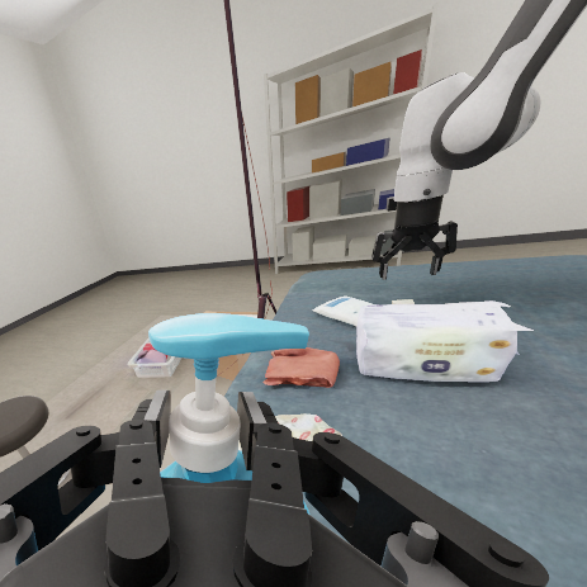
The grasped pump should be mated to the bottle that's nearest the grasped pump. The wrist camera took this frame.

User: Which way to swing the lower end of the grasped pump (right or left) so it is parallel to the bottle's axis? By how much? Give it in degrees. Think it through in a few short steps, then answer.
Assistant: Lower end at [203, 445]
50 mm back along its center line: [206, 361]
If it were straight, that would be at [183, 364]
The difference has a component of 22.8 px right
At about 2.29 px/mm, that's 22.8 / 2.29 = 10.0 mm
Its tail end leans asin(10.0 / 50) = 12° that way, so its lower end points left
=> 12 degrees right

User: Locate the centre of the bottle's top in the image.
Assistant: [205, 451]

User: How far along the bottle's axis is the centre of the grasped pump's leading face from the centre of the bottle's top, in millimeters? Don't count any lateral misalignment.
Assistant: 4.3 mm

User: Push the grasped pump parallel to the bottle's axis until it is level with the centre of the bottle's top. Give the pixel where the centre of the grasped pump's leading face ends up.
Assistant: [205, 451]
